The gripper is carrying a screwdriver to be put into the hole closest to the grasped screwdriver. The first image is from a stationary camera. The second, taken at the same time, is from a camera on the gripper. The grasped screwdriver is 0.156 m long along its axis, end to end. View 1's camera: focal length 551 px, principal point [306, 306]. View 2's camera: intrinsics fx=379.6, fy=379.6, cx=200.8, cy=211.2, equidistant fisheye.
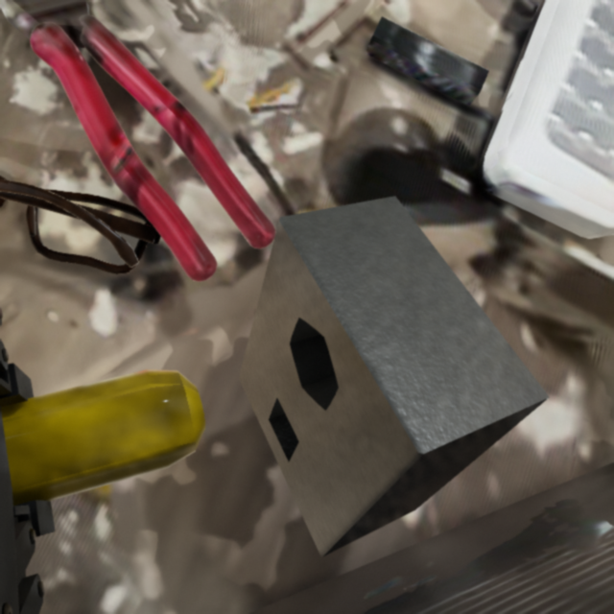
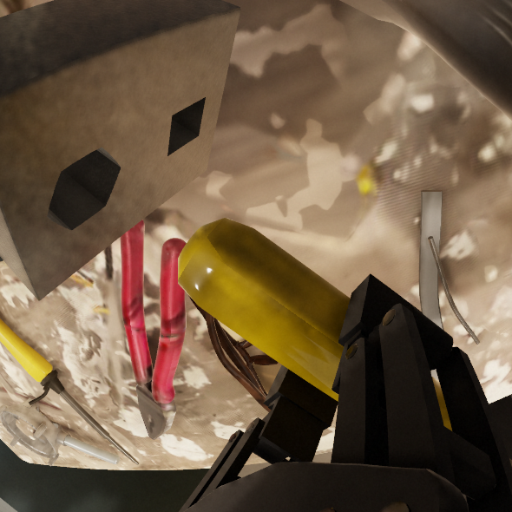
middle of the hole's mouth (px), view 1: [312, 363]
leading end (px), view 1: [200, 407]
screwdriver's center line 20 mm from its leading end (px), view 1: [126, 426]
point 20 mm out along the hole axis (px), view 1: [249, 384]
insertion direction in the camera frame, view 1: [0.87, -0.23, 0.43]
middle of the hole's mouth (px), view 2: [85, 190]
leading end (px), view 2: [191, 242]
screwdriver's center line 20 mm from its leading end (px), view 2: [252, 287]
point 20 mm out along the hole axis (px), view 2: [134, 230]
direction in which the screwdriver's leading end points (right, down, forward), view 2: [-0.80, -0.57, 0.18]
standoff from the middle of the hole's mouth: 32.6 mm
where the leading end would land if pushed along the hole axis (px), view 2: [108, 179]
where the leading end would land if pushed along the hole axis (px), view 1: [302, 374]

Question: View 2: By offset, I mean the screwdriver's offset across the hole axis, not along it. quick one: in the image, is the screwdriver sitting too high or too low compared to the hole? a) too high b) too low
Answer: a

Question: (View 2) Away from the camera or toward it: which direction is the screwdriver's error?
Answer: Away from the camera.

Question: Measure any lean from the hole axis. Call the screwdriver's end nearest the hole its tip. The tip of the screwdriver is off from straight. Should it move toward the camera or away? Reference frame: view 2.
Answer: away
